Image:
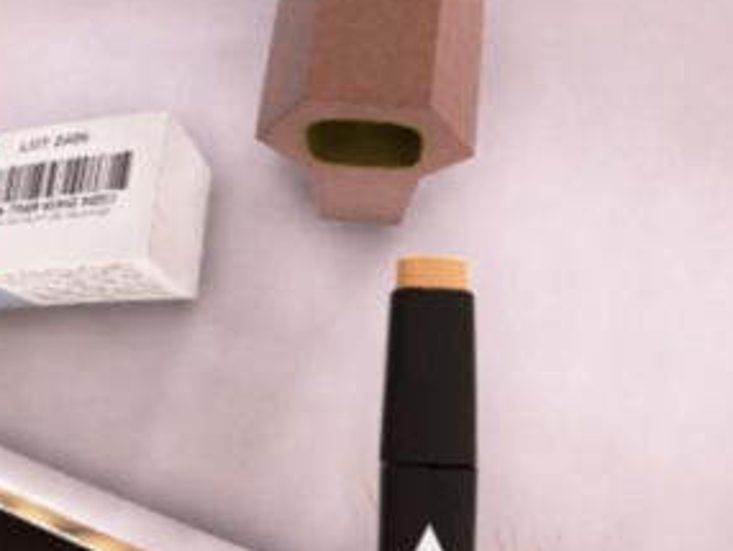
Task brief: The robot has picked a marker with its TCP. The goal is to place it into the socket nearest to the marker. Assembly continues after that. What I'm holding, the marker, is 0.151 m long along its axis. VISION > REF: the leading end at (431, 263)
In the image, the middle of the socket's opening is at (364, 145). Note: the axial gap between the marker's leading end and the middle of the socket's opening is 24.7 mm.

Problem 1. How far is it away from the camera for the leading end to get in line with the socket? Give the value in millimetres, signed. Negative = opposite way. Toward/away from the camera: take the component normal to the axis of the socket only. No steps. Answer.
14.5
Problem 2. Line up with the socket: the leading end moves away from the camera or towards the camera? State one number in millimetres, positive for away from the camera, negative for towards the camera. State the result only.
14.5
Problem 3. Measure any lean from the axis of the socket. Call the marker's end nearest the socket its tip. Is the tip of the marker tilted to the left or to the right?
The tip is tilted to the left.
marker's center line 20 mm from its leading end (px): (428, 396)
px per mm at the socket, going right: 5.8
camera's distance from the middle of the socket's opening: 13.0 cm
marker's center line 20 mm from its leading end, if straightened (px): (421, 395)
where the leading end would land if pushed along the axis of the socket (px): (443, 115)
